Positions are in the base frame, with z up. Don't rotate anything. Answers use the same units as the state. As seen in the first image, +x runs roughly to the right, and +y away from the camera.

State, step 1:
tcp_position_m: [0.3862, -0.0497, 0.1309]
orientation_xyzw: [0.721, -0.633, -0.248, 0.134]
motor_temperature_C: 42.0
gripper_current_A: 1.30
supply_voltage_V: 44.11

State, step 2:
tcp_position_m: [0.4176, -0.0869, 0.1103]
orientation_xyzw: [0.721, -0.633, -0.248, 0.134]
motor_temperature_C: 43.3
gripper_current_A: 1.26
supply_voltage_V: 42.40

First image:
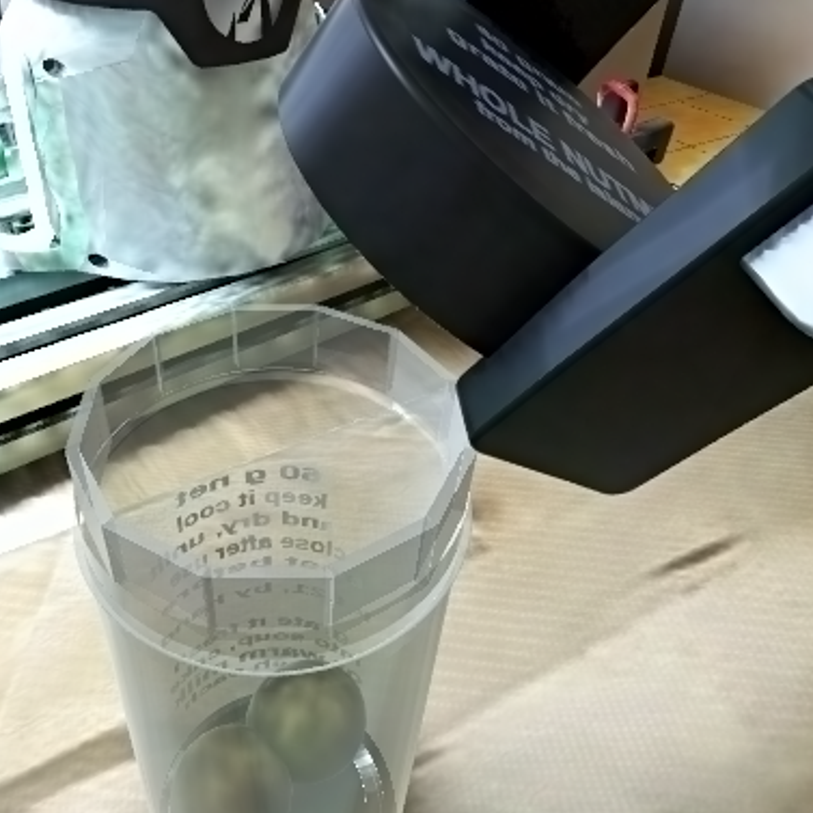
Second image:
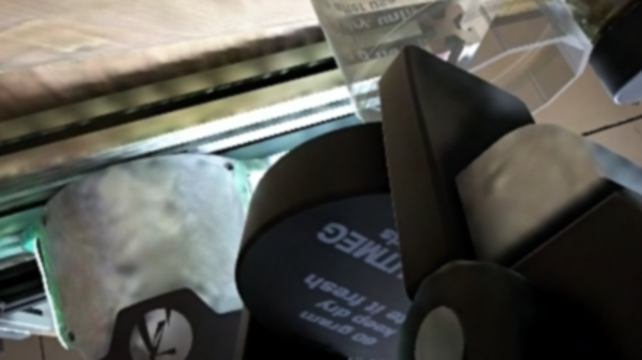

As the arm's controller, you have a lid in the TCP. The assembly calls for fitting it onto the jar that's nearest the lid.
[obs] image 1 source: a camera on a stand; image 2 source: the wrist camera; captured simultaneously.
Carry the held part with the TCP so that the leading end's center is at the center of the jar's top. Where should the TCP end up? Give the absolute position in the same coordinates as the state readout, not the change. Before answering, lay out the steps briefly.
Now at [0.4176, -0.0869, 0.1103]
Move by [-0.0216, -0.0163, -0.0161]
x: 0.4176 - 0.0216 = 0.3960
y: -0.0869 - 0.0163 = -0.1032
z: 0.1103 - 0.0161 = 0.0942
Final answer: [0.3960, -0.1032, 0.0942]
